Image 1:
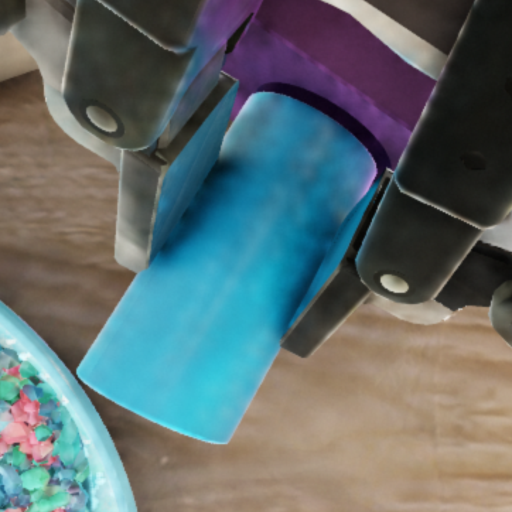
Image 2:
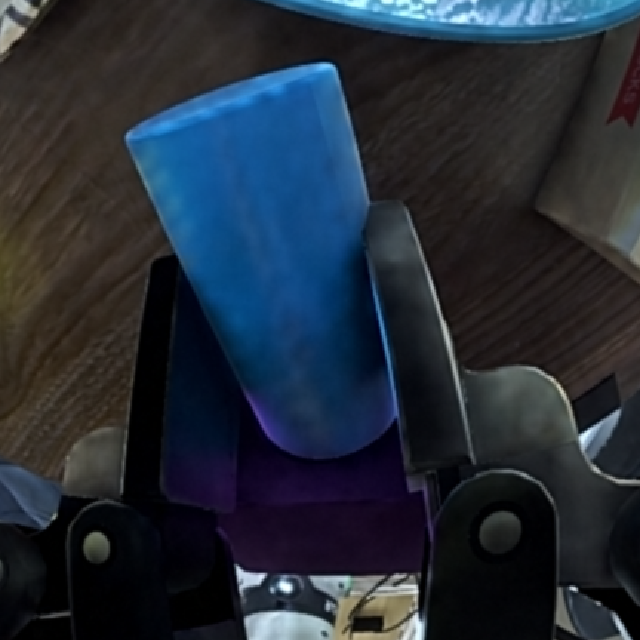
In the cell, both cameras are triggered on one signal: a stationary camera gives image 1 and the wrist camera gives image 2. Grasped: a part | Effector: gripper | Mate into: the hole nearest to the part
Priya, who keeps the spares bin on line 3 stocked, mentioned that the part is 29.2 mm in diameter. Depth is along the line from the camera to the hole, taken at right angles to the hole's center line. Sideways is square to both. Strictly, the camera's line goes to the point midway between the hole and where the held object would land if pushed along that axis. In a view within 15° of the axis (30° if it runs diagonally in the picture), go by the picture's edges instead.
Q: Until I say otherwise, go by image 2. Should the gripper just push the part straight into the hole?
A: Not yet. Tilt the part's rear end 3 degrees toward the viewer, pivoting on its leading end. Move the part 3 mm away from the viewer. Then guide it straight in.
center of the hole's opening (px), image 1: (323, 136)
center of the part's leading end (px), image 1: (314, 137)
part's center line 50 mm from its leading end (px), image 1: (183, 359)
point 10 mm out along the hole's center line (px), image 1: (299, 175)
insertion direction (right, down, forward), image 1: [0.45, -0.85, 0.29]
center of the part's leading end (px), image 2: (330, 399)
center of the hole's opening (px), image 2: (325, 397)
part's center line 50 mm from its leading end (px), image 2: (250, 159)
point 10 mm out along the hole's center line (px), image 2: (315, 366)
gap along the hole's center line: 2 mm
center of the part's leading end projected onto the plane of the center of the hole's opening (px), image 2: (332, 406)
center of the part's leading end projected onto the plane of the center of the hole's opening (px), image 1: (319, 128)

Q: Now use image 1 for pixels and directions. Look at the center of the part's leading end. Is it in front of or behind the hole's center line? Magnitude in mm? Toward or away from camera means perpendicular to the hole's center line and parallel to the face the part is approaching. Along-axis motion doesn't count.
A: in front, 2 mm

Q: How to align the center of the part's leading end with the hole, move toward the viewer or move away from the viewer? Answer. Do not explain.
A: away

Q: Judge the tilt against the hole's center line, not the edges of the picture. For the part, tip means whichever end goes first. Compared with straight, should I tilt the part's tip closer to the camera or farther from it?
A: Farther from the camera.
